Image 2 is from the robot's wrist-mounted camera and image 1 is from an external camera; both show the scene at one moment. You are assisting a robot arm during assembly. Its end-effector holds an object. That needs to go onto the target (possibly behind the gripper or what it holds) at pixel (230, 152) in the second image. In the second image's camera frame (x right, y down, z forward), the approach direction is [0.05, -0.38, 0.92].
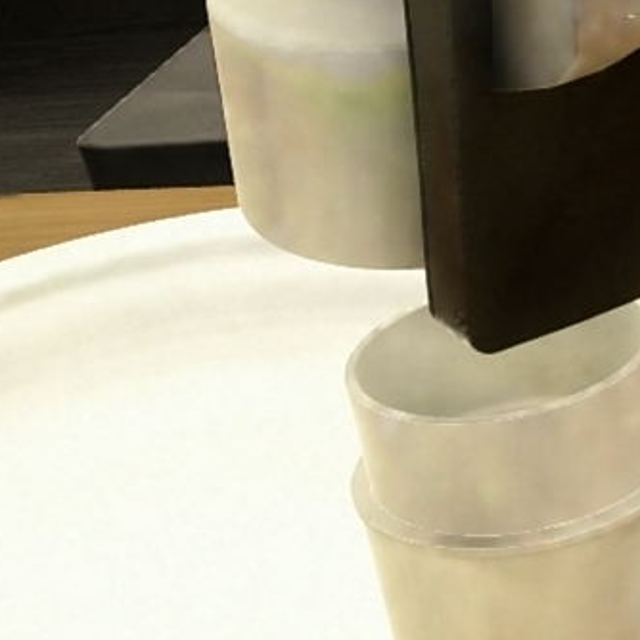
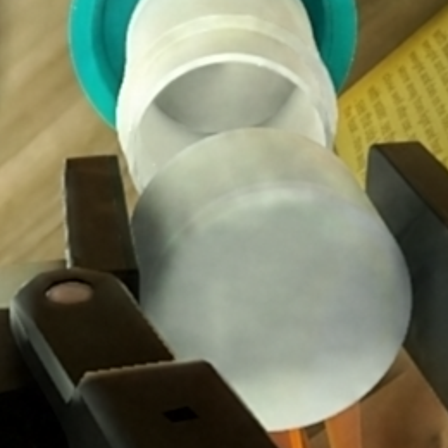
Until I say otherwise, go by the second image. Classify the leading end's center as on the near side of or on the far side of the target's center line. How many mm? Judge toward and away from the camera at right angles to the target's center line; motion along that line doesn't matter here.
5.0 mm to the far side
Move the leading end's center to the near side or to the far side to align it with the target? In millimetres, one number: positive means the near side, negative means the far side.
5.0
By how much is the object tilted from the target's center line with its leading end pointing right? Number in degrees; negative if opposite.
-7
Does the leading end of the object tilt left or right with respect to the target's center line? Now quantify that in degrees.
7 degrees left
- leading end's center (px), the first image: (425, 178)
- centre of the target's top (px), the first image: (500, 343)
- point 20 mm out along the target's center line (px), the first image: (462, 142)
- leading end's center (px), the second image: (248, 243)
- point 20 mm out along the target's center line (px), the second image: (238, 214)
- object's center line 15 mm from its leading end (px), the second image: (272, 298)
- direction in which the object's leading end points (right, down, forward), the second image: [-0.07, -0.35, 0.93]
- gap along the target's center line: 18.7 mm
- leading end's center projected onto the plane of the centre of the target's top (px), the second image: (239, 182)
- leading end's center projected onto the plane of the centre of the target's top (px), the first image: (463, 366)
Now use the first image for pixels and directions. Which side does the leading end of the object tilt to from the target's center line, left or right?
left
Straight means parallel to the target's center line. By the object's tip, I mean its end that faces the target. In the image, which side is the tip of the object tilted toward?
Left
